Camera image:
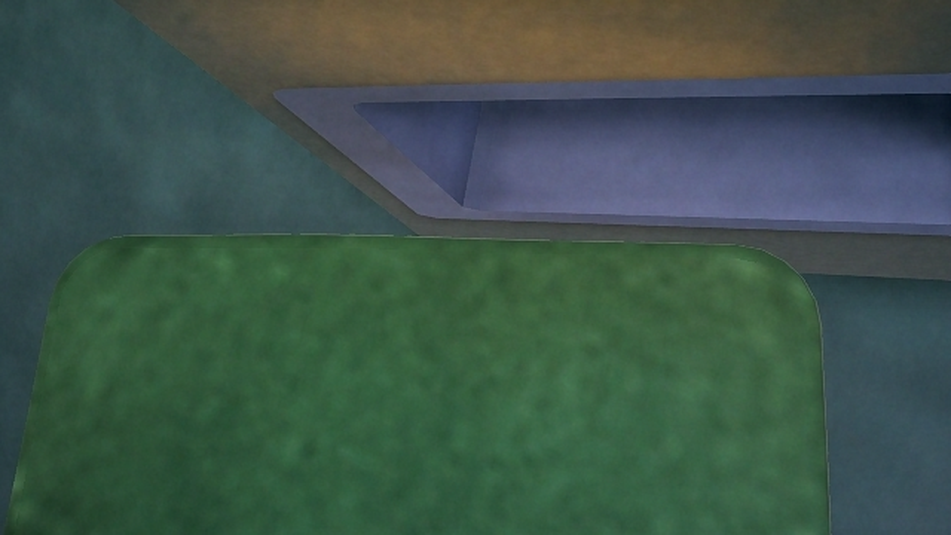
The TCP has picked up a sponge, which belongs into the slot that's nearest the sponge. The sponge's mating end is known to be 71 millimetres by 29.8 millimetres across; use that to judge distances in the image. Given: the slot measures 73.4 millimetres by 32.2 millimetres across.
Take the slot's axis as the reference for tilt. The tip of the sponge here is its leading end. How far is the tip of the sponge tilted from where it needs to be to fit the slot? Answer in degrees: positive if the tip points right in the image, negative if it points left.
-6°
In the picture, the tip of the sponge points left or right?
left
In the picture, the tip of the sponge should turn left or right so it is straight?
right
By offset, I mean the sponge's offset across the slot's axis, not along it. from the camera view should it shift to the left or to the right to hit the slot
to the right
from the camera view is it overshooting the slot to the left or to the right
to the left
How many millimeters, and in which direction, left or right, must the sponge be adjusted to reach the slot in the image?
26 mm, right
